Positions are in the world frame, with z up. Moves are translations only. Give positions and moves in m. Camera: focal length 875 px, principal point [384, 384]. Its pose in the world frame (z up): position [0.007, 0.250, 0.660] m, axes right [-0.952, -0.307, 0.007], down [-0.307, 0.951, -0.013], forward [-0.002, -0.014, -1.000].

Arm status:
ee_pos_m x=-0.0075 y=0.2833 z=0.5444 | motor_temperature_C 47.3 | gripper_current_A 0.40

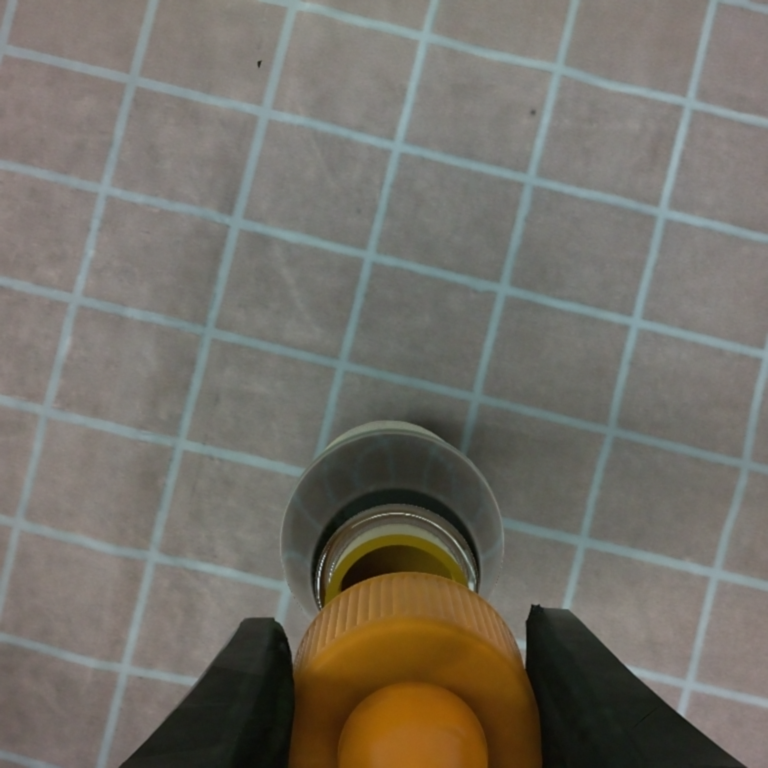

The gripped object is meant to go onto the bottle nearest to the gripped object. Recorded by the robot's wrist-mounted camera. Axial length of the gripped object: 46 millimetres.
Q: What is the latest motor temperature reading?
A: 47.3 C
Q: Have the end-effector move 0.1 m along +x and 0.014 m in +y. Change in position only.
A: x=0.1000 y=0.0140 z=0.0000
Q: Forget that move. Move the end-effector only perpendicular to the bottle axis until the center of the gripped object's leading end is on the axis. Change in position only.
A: x=0.0013 y=-0.0022 z=0.0000
